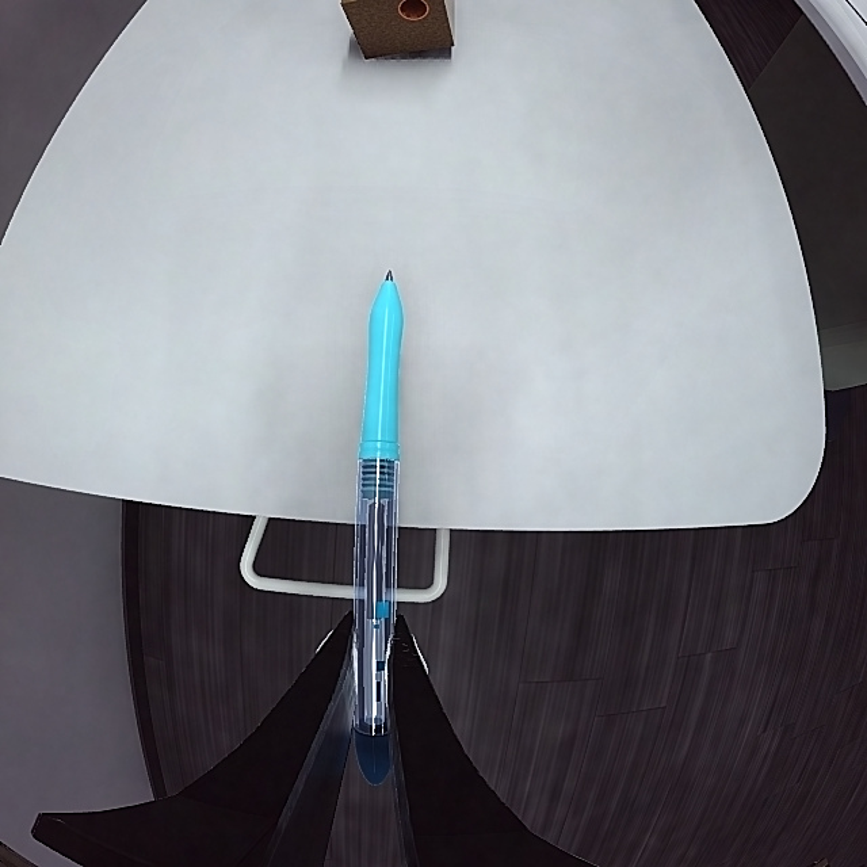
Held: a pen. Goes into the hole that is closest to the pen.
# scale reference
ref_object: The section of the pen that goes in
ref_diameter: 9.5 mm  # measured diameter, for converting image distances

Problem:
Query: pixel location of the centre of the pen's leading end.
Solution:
(389, 270)

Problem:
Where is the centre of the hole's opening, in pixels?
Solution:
(413, 8)

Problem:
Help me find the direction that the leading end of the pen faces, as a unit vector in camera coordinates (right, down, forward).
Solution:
[0.02, -0.98, 0.21]

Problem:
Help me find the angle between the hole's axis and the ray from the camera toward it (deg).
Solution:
31°

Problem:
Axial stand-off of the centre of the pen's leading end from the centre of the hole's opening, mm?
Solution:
143 mm

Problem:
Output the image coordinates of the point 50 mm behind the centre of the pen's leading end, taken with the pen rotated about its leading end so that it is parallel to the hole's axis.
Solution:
(381, 444)

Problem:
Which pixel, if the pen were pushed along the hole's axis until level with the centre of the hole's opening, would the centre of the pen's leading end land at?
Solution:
(414, 8)

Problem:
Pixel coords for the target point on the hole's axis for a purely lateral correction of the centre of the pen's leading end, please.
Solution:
(388, 270)

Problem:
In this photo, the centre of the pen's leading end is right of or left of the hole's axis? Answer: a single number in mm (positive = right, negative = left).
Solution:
+1

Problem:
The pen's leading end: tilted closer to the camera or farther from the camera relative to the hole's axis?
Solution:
farther
